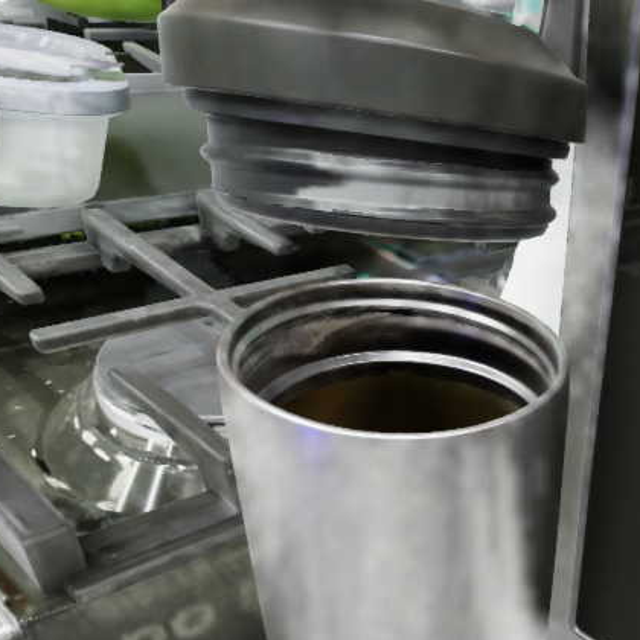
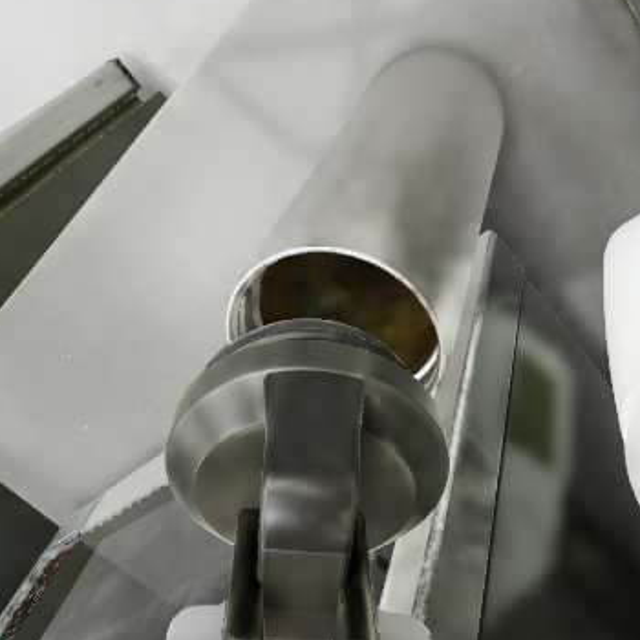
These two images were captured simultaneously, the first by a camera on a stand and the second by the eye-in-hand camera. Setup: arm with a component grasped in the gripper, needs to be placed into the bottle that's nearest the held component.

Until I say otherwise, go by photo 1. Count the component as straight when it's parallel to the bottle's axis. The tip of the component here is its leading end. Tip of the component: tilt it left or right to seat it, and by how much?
Right by 2°
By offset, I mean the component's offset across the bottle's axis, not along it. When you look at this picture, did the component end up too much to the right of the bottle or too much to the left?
left
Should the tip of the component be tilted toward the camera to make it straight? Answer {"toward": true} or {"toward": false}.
{"toward": false}
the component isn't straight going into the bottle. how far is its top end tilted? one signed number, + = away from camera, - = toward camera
+14°
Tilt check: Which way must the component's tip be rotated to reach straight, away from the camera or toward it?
The tip must be rotated 14° away from the camera.
